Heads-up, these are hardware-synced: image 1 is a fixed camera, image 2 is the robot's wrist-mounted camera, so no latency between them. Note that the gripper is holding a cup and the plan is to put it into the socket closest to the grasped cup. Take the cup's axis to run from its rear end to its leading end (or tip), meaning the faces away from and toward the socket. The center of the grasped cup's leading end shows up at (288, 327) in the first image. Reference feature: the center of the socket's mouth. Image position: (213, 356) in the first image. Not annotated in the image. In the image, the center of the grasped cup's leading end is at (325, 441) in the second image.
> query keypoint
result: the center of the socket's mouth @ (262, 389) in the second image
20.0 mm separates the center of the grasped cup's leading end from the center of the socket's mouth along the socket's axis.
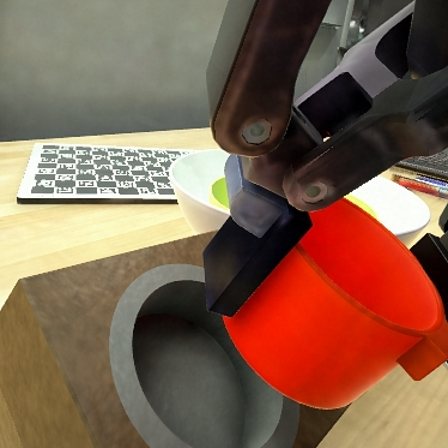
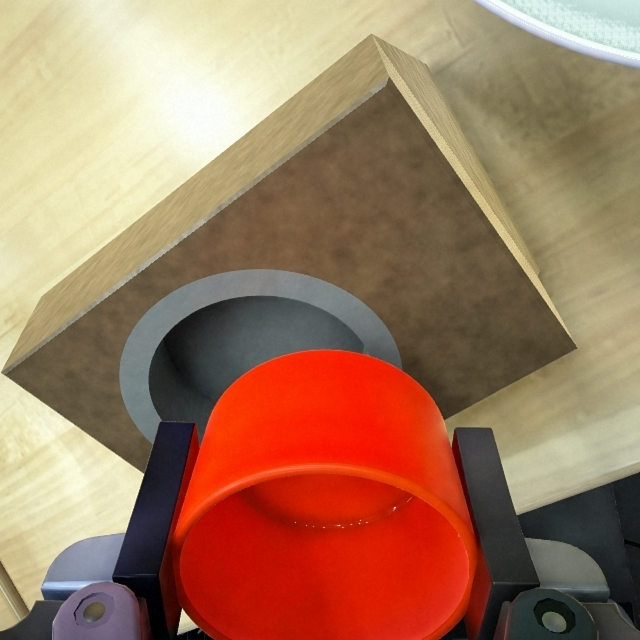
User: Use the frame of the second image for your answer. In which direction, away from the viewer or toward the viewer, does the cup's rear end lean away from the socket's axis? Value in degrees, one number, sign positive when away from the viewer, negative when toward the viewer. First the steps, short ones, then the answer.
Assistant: Leading end at (325, 441)
30 mm back along its center line: (323, 556)
If it were straight, that would be at (333, 564)
The difference has a component of 7.5 px toward the viewer
At about 3.4 px/mm, that's 7.5 / 3.4 = 2.2 mm
Its rear end leans asin(2.2 / 30) = 4° that way, so its leading end points away from the viewer
Answer: -4
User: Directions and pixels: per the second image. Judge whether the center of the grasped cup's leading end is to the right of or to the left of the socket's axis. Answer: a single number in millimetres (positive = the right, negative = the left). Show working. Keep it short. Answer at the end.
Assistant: Leading end at (325, 441), socket at (262, 389)
Gap along the axis ≈ 20.0 mm
Pushed straight in, it lands at (322, 380)
Its miss has a component of 59.5 px to the right
Scale that way ≈ 4.19 px/mm
Offset = 59.5 / 4.19 = 14.2 mm
Answer: 14.2
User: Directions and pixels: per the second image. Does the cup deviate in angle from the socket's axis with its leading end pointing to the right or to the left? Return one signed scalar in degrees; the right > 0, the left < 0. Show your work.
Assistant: Leading end at (325, 441)
30 mm back along its center line: (323, 556)
If it were straight, that would be at (333, 564)
The difference has a component of 10.3 px to the left
At about 5.64 px/mm, that's 10.3 / 5.64 = 1.8 mm
Its rear end leans asin(1.8 / 30) = 3° that way, so its leading end points to the right
Answer: 3
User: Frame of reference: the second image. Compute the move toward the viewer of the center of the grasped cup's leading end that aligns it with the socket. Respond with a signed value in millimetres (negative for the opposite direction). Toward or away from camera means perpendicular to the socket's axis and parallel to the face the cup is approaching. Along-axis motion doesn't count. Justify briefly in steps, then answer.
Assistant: The second image: leading end at (325, 441), socket at (262, 389)
The first image: leading end at (288, 327), socket at (213, 356)
Let g be the gap along the axis, d the offset away from the second image's camera, and s the offset to the right in the second image
s ≈ 14.2 mm
In the second image it looks 10.7 mm out along the axis: 0.66 g + 0.75 d - 0.05 s = 10.7
In the first image it looks 22.3 mm out along the axis: 0.7 g - 0.52 d + 0.49 s = 22.3
Solving: g = 20.1 mm, d = -2.5 mm
Answer: -2.5
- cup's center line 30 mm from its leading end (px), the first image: (349, 261)
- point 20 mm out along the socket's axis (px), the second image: (259, 451)
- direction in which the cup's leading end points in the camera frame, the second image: [0.02, -0.52, 0.85]
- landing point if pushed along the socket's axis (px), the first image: (249, 360)
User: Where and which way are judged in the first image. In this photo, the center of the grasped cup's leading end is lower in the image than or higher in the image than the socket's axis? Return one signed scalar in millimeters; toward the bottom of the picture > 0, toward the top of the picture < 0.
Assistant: 8.0
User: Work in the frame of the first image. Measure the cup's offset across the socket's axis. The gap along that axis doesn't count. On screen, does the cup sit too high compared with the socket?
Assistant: No
